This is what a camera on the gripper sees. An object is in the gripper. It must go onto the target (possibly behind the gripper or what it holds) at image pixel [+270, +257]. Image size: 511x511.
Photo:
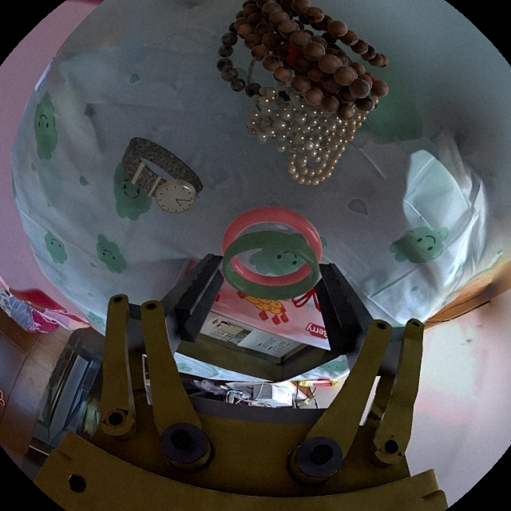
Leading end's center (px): [271, 263]
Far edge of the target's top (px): [267, 289]
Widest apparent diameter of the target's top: 98 px
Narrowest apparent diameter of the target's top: 75 px
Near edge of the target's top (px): [274, 214]
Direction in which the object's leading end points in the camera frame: [0.13, -0.77, 0.63]
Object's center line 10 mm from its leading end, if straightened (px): [270, 273]
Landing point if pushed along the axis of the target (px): [272, 247]
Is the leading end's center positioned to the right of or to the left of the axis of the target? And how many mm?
Right, 1 mm
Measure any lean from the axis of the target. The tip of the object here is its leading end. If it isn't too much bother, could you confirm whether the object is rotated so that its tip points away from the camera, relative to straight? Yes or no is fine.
No
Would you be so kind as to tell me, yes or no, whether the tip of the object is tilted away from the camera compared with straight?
No
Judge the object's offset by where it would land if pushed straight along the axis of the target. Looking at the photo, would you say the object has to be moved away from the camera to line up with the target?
Yes
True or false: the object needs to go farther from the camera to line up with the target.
True
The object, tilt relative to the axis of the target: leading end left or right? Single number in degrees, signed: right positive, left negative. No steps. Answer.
1
